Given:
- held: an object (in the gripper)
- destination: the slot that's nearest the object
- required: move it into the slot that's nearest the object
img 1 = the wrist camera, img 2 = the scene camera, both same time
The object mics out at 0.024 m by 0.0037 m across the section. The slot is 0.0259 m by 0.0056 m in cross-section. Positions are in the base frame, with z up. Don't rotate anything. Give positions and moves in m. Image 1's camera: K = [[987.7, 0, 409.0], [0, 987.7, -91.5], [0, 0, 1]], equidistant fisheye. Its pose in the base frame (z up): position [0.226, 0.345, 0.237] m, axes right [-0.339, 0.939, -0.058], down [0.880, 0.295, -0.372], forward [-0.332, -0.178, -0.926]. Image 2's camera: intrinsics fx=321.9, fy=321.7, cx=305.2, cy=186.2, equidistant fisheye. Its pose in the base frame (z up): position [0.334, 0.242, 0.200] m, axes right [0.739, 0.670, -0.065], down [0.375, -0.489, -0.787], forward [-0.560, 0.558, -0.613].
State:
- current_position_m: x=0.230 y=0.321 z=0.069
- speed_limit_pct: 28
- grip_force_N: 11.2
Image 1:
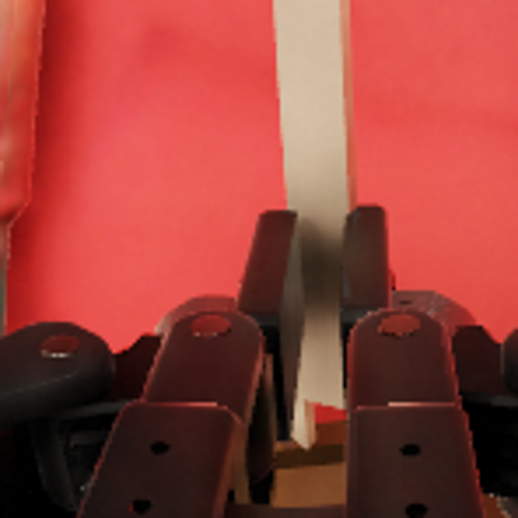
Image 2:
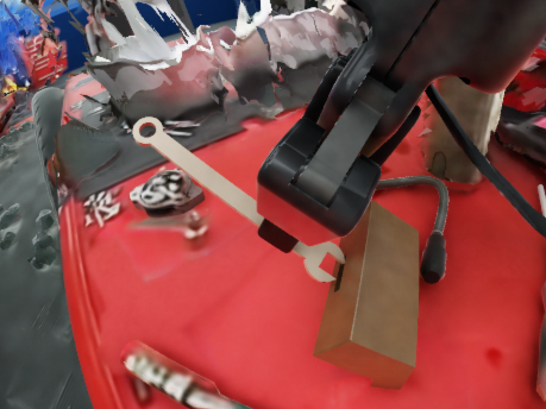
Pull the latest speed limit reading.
28%

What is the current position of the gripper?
x=0.230 y=0.321 z=0.069
